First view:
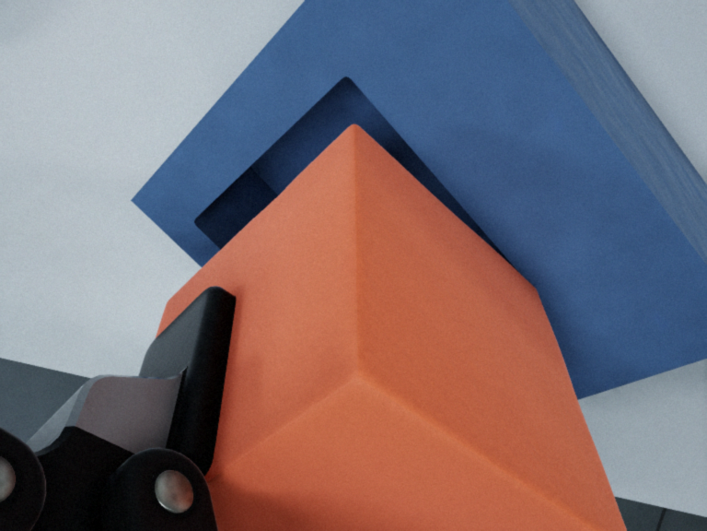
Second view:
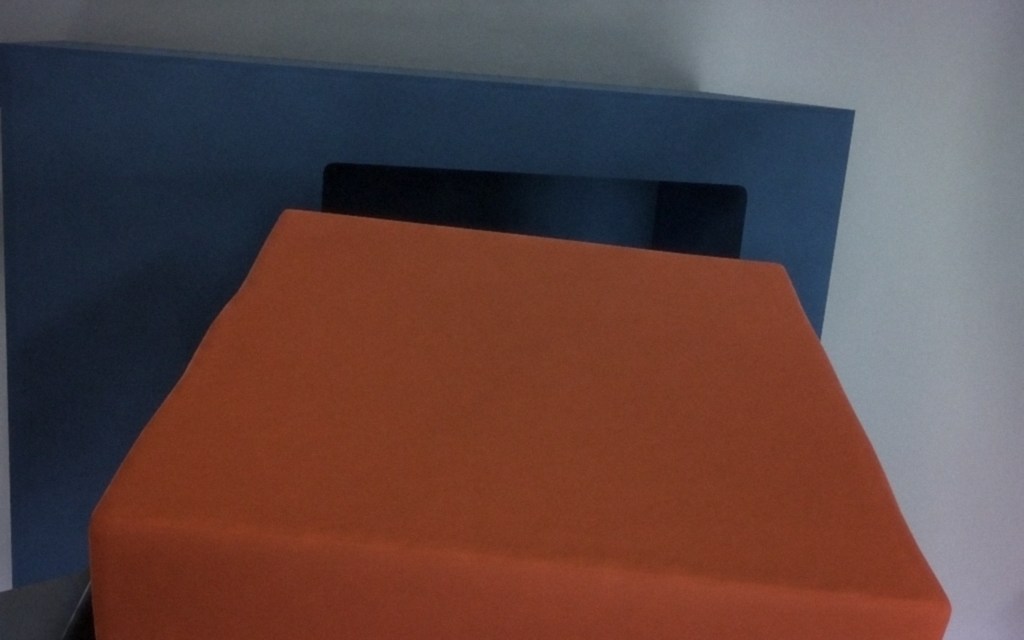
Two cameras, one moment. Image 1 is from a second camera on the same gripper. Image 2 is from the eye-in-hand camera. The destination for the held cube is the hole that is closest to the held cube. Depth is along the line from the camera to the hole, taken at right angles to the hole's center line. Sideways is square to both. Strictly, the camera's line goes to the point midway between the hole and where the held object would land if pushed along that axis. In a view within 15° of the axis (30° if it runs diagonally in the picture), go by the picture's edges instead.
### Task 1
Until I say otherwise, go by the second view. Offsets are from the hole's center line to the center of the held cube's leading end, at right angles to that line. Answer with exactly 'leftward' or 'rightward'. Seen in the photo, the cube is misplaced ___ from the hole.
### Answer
leftward
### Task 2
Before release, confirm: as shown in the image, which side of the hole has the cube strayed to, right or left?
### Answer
Left
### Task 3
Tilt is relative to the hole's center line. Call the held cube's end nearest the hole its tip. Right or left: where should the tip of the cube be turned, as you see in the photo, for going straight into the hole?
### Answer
left
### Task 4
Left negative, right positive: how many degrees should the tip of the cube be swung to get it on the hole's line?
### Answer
-16°
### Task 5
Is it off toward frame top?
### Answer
No
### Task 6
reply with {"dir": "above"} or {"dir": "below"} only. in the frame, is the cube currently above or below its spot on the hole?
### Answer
{"dir": "below"}
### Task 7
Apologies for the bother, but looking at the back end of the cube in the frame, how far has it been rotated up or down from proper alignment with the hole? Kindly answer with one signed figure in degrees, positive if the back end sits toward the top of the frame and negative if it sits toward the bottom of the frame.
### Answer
-12°
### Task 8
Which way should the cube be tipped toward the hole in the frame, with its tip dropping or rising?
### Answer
dropping
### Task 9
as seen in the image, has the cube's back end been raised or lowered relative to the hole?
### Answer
it's been lowered.
